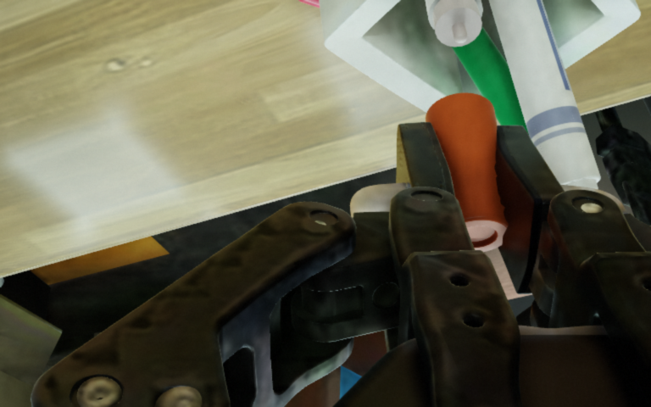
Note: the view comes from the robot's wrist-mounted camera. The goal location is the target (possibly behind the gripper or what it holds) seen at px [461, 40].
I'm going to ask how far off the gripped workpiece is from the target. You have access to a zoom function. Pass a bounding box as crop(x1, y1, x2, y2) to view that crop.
crop(361, 0, 651, 290)
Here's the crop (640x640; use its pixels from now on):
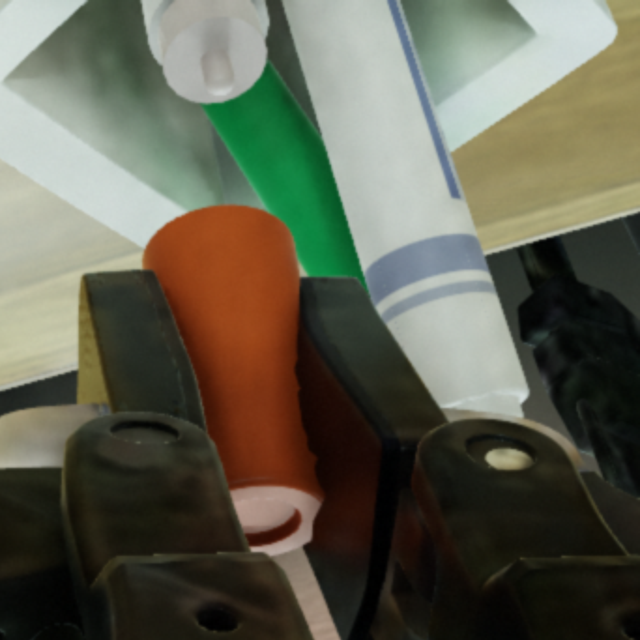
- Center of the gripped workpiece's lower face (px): (217, 253)
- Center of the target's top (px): (221, 90)
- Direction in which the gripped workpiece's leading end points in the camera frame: [0.00, -0.84, 0.55]
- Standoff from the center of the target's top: 25.6 mm
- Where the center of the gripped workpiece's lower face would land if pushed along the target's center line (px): (179, 85)
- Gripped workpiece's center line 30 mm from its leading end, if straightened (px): (272, 492)

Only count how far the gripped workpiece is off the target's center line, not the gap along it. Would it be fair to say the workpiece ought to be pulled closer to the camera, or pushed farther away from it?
pushed

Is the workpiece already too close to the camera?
Yes

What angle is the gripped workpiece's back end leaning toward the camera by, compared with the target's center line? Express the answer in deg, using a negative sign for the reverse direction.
0

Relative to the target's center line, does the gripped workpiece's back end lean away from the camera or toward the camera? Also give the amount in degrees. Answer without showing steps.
0°

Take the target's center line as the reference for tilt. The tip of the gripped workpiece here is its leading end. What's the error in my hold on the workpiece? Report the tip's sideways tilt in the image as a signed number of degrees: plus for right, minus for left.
4°
